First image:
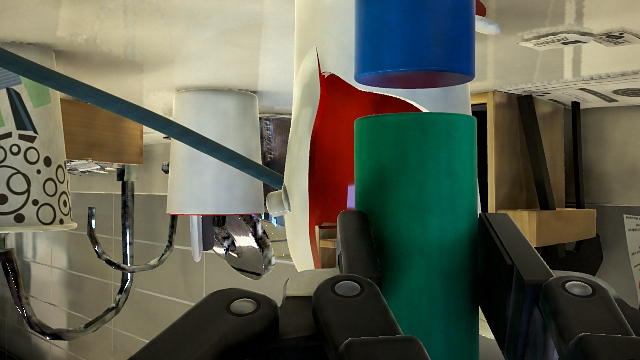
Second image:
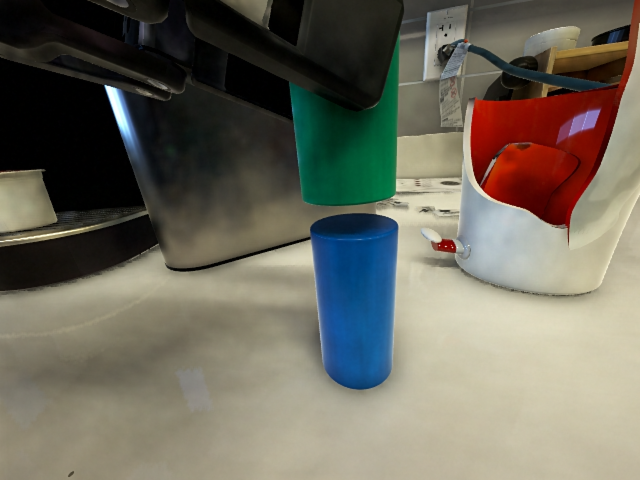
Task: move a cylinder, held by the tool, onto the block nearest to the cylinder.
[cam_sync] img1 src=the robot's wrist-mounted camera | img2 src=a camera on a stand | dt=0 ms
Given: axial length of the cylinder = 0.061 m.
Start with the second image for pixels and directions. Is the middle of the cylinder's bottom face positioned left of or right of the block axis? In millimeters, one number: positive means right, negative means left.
-1
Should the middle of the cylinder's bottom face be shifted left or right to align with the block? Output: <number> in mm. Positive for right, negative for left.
1
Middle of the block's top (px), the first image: x=413, y=80
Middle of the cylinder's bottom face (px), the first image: x=414, y=118
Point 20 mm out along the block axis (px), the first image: x=413, y=161
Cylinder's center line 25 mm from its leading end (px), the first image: x=415, y=220
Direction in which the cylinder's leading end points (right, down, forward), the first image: [-0.01, -1.00, 0.02]
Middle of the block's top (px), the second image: x=353, y=223
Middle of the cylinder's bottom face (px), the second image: x=347, y=196
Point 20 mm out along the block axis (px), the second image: x=351, y=162
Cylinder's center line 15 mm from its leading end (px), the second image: x=345, y=147
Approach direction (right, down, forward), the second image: [0.08, 0.93, 0.35]
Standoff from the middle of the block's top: 10 mm
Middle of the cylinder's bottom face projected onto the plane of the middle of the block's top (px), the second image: x=348, y=224
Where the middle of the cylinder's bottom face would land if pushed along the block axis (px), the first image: x=414, y=79
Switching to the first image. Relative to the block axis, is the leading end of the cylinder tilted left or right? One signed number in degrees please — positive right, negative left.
-1
